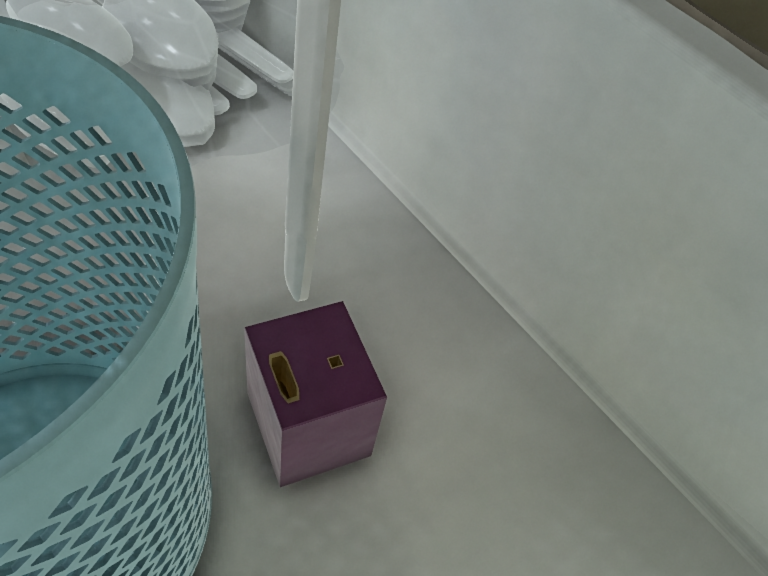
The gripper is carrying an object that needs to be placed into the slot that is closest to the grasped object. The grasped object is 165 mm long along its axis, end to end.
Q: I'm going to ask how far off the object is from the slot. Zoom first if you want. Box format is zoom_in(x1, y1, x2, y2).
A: zoom_in(60, 130, 440, 510)
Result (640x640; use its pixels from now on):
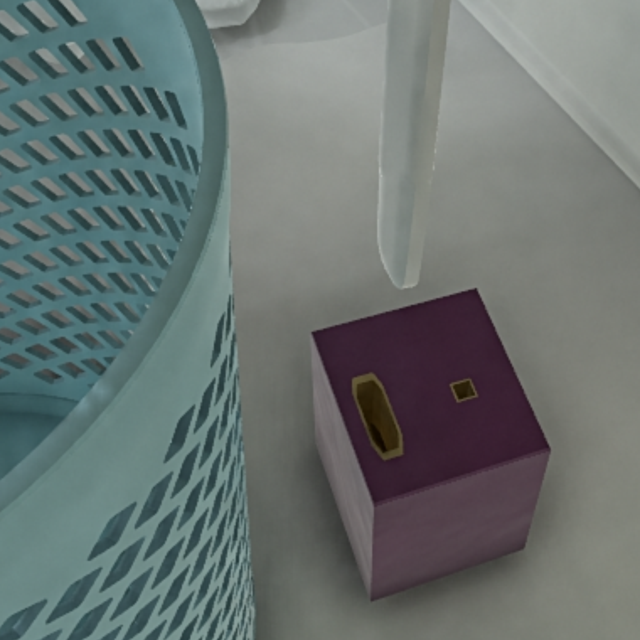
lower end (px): (396, 274)
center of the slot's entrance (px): (377, 415)
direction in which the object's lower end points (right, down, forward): [-0.14, 0.76, 0.63]
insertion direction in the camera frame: [-0.13, 0.59, 0.79]
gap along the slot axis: 35 mm
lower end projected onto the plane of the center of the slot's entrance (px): (389, 422)
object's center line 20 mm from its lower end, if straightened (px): (401, 161)
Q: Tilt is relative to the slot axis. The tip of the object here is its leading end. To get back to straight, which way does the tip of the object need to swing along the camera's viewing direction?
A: Away from the camera
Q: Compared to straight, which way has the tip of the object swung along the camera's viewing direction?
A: Toward the camera
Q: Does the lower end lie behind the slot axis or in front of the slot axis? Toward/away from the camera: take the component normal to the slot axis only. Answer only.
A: in front
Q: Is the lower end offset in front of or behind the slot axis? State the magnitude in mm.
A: 1 mm in front
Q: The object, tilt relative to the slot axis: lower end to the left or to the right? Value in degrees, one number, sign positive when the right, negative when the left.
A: -2
